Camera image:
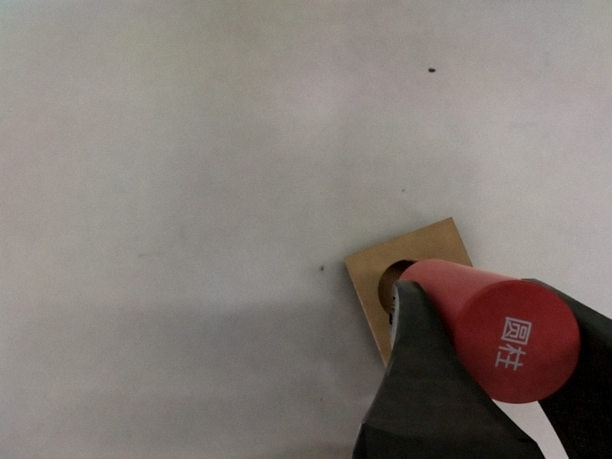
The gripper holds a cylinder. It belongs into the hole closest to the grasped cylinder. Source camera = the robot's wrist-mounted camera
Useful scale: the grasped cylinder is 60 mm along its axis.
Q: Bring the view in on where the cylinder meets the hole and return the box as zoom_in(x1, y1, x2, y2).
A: zoom_in(320, 200, 520, 400)
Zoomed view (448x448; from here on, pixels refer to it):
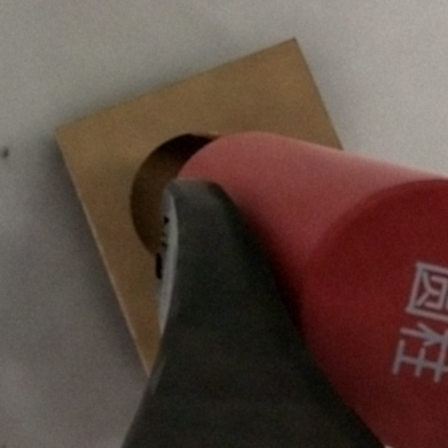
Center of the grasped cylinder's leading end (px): [252, 215]
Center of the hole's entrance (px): [206, 204]
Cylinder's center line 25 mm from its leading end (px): [304, 248]
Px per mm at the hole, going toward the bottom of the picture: 5.0
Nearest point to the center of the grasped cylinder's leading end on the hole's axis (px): [235, 214]
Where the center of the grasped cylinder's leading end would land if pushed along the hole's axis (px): [221, 205]
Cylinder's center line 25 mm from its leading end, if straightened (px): [292, 227]
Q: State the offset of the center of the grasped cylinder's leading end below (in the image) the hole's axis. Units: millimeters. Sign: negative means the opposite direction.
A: 0.2
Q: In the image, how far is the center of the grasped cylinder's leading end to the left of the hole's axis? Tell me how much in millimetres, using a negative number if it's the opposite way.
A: -2.9
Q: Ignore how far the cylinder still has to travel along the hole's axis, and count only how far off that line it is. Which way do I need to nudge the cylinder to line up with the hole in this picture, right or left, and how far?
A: Left, 2.9 mm
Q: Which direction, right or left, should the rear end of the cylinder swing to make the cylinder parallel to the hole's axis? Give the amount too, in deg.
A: 3.6° left
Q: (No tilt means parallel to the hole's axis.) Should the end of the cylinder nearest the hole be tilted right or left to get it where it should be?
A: right
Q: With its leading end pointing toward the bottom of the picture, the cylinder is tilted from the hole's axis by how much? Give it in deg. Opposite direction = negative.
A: -6.6
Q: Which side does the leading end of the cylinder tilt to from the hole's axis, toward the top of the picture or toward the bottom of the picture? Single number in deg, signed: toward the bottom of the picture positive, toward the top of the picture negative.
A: -6.6
